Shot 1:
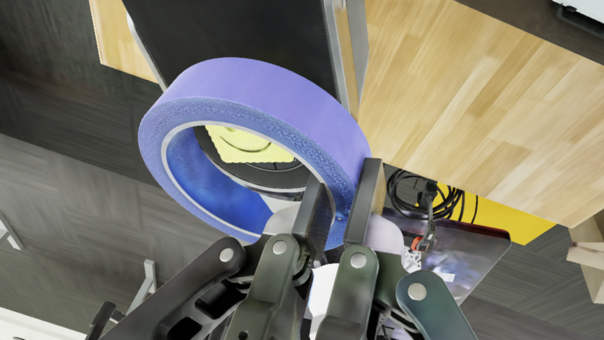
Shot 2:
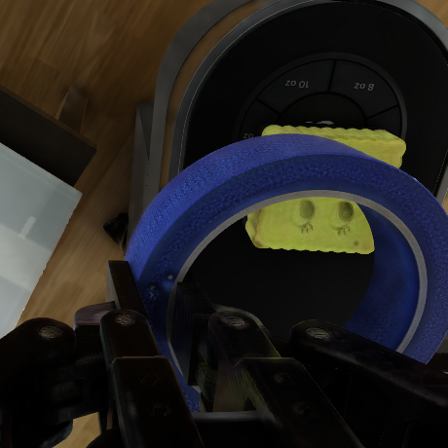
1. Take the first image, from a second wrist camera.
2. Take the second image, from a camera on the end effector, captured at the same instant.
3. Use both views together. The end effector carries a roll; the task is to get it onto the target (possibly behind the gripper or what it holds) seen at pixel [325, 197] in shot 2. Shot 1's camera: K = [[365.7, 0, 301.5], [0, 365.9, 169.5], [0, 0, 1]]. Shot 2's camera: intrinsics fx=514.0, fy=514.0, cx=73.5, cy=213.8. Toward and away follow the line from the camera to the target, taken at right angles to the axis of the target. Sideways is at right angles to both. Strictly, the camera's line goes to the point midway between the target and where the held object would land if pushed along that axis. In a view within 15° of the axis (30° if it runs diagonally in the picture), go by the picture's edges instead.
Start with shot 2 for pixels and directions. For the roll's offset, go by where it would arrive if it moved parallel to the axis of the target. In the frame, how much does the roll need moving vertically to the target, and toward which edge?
16.7 mm, toward the top edge

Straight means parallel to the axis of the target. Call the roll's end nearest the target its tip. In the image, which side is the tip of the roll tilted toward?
Left

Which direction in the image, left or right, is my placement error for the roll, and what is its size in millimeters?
Left, 30.5 mm

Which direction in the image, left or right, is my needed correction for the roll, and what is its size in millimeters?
Right, 30.5 mm

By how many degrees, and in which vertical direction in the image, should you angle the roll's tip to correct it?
3° up
